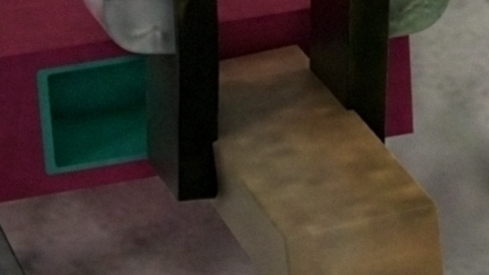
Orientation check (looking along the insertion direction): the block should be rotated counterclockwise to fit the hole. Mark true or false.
False
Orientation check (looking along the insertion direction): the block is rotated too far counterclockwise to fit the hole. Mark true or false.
True
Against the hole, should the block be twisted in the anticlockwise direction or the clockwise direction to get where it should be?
clockwise
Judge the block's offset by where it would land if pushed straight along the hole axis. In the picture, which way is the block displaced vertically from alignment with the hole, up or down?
Up
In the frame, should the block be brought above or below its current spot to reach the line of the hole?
Below
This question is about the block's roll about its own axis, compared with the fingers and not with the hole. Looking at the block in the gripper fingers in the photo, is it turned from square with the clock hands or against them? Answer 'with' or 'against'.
against
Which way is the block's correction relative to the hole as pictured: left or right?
Left
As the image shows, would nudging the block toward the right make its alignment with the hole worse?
Yes
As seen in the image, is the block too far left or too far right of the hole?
Too far right
